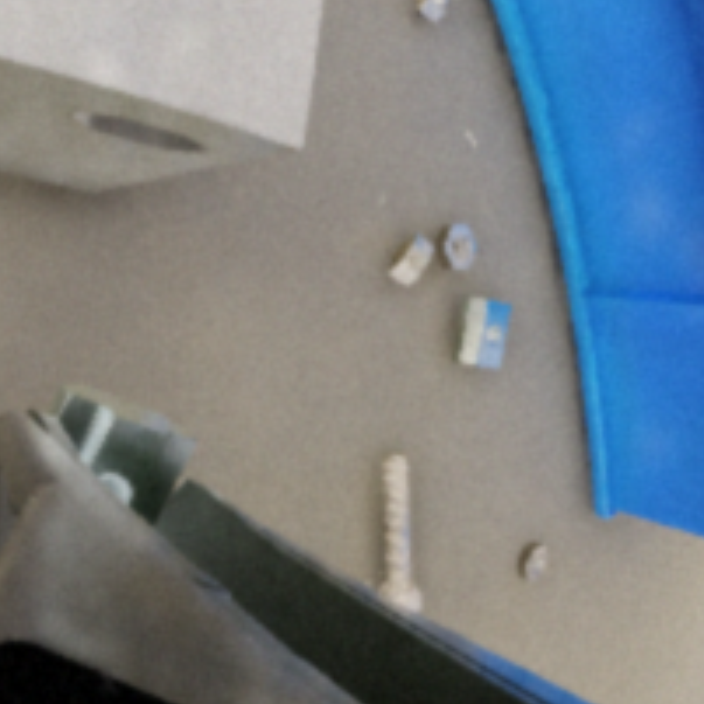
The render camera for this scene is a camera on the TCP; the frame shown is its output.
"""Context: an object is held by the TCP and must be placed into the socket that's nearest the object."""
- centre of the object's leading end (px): (130, 410)
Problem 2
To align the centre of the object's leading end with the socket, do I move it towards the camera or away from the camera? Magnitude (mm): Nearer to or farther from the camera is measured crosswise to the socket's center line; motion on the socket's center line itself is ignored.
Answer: 12.1 mm away
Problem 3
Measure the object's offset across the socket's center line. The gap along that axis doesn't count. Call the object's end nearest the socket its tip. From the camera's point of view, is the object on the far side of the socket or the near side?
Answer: The near side
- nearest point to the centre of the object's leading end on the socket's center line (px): (91, 391)
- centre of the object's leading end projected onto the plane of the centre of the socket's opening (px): (184, 117)
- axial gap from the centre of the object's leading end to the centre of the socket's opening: 35.9 mm
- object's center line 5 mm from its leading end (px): (111, 446)
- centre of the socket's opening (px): (140, 133)
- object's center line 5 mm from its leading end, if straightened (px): (122, 450)
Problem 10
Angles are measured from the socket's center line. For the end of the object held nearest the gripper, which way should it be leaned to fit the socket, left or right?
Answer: right
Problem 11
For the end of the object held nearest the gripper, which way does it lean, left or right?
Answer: left
